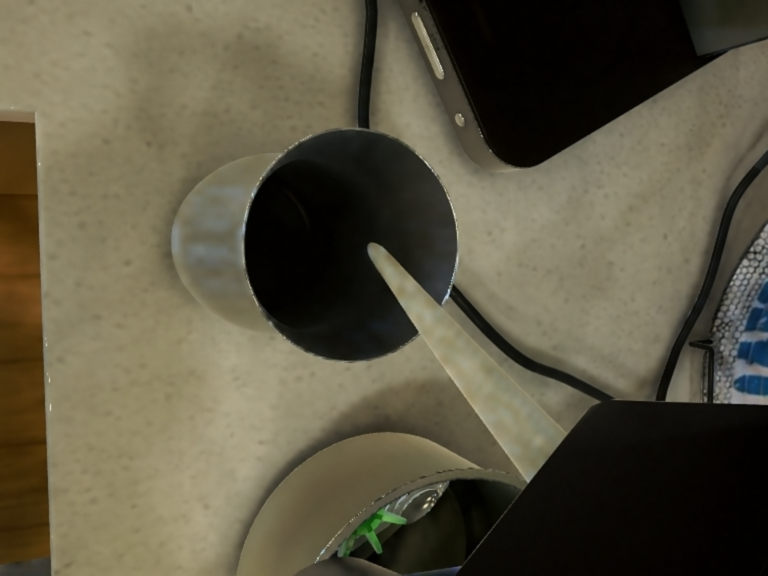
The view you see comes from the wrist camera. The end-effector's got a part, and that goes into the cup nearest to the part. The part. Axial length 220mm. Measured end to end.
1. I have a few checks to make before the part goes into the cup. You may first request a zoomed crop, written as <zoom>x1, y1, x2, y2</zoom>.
<zoom>130, 60, 580, 510</zoom>
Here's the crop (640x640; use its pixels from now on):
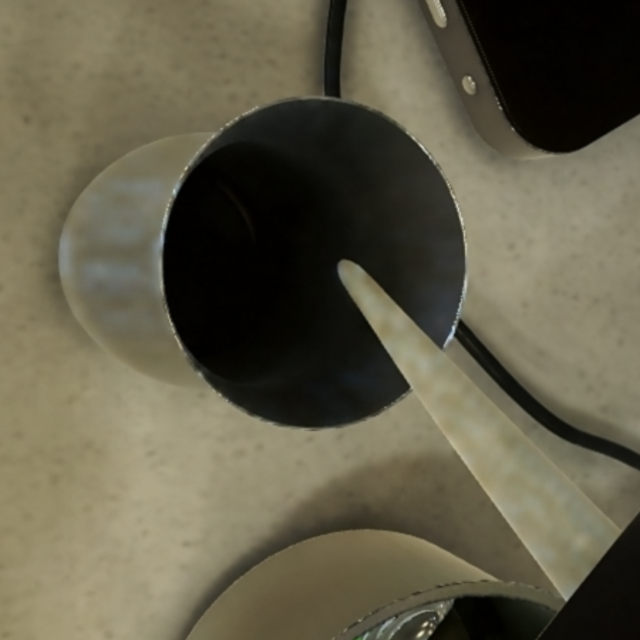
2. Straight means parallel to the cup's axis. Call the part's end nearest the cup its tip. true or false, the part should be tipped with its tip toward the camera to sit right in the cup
true
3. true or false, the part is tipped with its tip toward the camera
false
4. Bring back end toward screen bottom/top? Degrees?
Toward screen top, 8°
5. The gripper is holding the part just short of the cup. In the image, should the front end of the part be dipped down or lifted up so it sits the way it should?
down
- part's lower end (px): (343, 264)
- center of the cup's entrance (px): (323, 264)
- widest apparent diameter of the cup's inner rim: 326 px
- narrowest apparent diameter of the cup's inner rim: 301 px
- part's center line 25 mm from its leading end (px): (356, 281)
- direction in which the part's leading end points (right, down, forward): [-0.13, -0.19, 0.97]
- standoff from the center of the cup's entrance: 12 mm
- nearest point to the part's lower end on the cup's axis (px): (343, 265)
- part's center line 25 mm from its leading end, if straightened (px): (390, 265)
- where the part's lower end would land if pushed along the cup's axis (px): (323, 264)
